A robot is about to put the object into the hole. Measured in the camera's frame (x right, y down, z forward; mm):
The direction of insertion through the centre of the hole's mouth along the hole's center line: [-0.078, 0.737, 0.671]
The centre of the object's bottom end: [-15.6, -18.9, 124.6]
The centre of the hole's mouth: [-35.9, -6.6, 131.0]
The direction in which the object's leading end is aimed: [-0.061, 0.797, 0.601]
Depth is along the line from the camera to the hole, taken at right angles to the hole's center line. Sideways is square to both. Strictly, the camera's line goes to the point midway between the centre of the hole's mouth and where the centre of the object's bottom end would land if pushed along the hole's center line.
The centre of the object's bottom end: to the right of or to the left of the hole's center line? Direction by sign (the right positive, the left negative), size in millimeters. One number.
19.6
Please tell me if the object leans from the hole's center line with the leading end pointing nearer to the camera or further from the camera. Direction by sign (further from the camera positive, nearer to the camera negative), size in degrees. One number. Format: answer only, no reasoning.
-5
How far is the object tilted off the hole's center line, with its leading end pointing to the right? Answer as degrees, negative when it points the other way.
0
